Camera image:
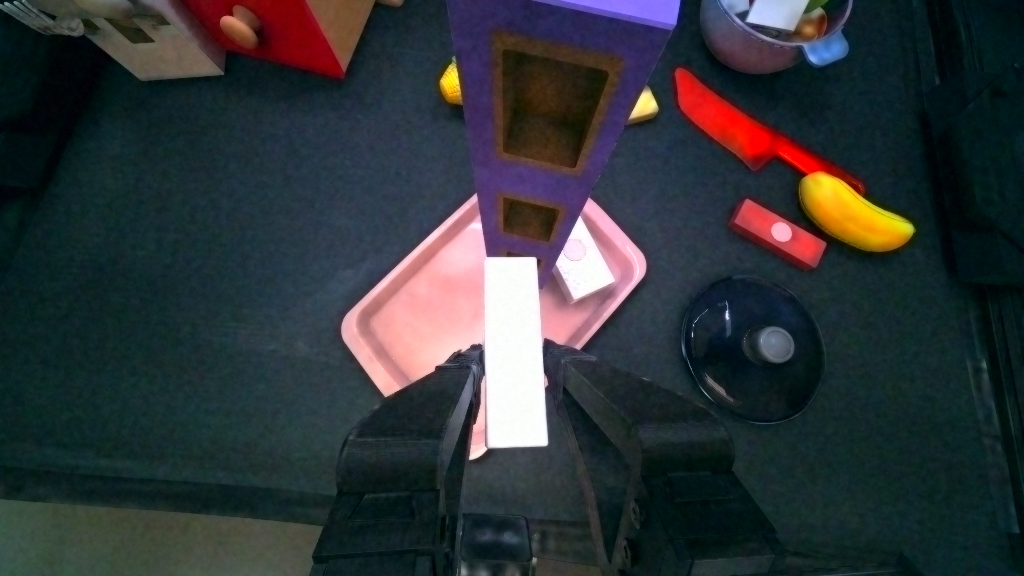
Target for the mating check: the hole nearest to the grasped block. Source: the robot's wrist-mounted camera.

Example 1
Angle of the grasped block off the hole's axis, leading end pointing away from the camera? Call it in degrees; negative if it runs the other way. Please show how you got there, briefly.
If it were straight, the grasped block would be seen about 76° from end-on
It's seen about 67° from end-on
Its tail end leans 76 - 67 = 9° nearer to the camera, so its leading end points further from the camera
=> 9

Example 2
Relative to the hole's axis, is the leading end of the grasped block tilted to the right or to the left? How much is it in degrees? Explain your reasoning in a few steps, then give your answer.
Leading end at (508, 273)
50 mm back along its center line: (512, 388)
If it were straight, that would be at (480, 385)
The difference has a component of 30.7 px to the right
At about 2.42 px/mm, that's 30.7 / 2.42 = 12.7 mm
Its tail end leans asin(12.7 / 50) = 15° that way, so its leading end points to the left
=> 15° left

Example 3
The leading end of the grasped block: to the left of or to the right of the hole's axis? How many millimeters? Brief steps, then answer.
Leading end at (508, 273), hole at (528, 222)
Gap along the axis ≈ 27.4 mm
Pushed straight in, it lands at (522, 219)
Its miss has a component of 6.6 px to the left
Scale that way ≈ 2.12 px/mm
Offset = 6.6 / 2.12 = 3.1 mm
=> 3.1 mm left

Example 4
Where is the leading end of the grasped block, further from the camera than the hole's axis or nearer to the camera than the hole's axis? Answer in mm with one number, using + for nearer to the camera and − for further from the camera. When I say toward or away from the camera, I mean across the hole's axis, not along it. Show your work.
Leading end at (508, 273), hole at (528, 222)
Gap along the axis ≈ 27.4 mm
Pushed straight in, it lands at (522, 219)
Its miss has a component of 1.6 px nearer to the camera
Scale that way ≈ 0.85 px/mm
Offset = 1.6 / 0.85 = 1.9 mm
=> 1.9

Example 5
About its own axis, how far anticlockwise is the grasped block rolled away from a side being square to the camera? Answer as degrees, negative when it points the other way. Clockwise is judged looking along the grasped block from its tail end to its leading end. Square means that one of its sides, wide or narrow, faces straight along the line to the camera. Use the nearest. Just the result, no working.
-3

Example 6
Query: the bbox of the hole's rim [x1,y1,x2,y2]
[503, 196, 560, 242]

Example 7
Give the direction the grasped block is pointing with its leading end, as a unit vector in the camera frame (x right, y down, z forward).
[-0.03, -0.94, 0.35]

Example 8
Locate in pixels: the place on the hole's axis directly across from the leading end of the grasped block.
(515, 276)

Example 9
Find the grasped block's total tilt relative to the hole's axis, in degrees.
17
